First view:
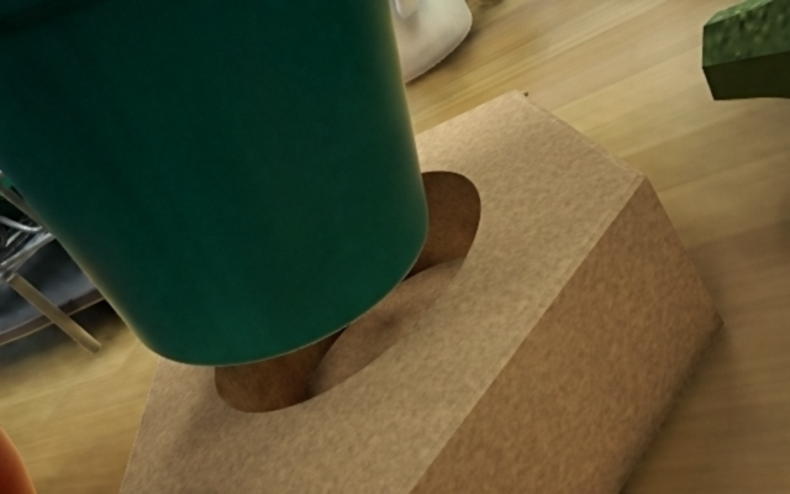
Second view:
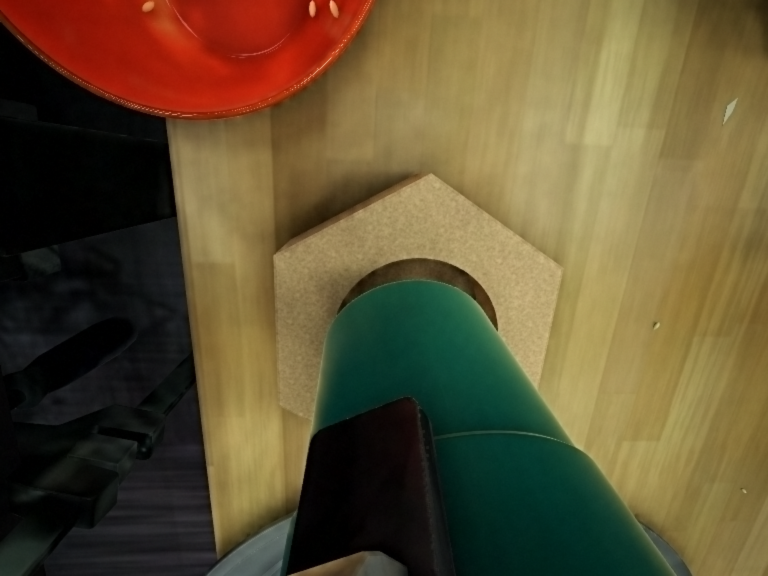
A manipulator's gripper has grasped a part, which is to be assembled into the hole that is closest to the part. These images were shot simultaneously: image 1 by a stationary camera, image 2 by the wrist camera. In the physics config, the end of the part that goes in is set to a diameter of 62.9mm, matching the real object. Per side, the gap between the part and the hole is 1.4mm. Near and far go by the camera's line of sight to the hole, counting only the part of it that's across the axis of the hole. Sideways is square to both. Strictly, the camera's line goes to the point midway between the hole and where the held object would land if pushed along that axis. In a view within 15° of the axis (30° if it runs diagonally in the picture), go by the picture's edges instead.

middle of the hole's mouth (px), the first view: x=340, y=277
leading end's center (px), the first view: x=285, y=264
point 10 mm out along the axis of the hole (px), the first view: x=310, y=243
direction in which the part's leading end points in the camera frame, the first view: [0.27, 0.80, 0.53]
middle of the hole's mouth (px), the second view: x=416, y=339
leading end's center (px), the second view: x=406, y=343
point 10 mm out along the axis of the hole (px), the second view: x=420, y=351
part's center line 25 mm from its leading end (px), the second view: x=419, y=400
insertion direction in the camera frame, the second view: [-0.06, -0.30, 0.95]
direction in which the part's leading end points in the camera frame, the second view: [-0.11, -0.58, 0.81]
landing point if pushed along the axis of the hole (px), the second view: x=403, y=331
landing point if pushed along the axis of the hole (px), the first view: x=318, y=300
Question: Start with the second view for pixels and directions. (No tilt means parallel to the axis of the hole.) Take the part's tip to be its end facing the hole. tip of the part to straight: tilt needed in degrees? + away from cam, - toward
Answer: +18.5°
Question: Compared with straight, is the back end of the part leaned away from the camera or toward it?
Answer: Away from the camera
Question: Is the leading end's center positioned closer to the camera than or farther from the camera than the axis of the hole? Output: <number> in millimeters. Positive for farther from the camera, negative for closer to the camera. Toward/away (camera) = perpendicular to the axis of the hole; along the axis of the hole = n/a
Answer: -5.2
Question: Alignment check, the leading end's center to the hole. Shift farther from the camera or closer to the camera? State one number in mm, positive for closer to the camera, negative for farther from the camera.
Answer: -5.2
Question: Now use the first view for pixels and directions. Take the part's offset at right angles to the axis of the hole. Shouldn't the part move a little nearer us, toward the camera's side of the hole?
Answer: No
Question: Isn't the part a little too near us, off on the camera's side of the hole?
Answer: Yes
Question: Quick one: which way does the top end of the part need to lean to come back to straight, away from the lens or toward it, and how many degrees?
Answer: Away from the lens, 10.3°
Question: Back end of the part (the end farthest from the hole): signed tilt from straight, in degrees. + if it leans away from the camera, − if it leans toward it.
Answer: -10.3°
